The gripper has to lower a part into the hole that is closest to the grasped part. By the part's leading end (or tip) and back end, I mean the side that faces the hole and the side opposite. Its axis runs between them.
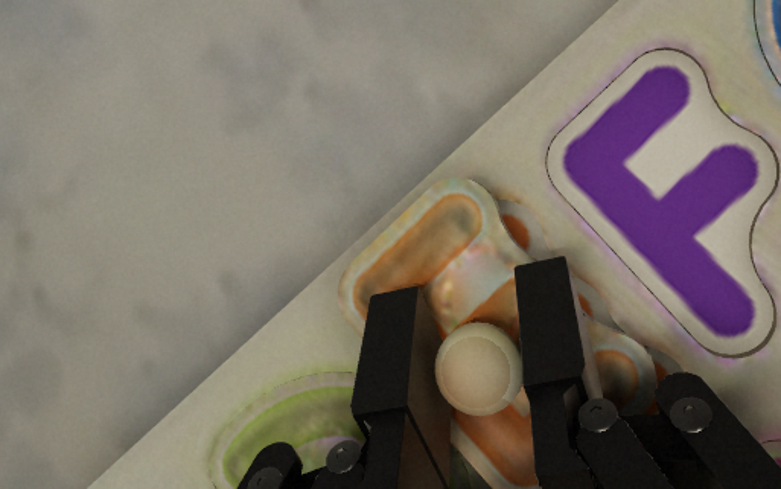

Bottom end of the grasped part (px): (492, 332)
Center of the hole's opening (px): (532, 348)
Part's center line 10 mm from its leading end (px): (481, 342)
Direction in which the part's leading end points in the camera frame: [0.22, 0.11, 0.97]
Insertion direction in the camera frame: [0.22, 0.05, 0.97]

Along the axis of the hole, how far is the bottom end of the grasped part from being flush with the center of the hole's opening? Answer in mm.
Hard to tell from nearly end-on: about 0 to 14 mm. A side view would help.
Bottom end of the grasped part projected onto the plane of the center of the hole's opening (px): (500, 322)
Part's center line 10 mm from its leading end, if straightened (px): (481, 346)

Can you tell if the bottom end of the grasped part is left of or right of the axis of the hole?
Left

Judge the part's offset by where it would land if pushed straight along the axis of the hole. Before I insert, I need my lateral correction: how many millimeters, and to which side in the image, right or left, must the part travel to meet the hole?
5.3 mm, right

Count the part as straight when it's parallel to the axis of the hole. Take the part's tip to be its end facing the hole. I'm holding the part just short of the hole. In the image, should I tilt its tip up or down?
Up

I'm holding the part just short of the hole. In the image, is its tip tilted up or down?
Down

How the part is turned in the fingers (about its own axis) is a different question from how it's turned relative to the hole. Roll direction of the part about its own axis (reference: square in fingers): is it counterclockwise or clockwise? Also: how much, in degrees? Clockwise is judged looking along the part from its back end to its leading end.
32° counterclockwise

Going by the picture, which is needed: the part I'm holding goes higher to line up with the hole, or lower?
lower

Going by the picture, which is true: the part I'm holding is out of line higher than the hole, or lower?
higher

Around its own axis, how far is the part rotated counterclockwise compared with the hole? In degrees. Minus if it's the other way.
1
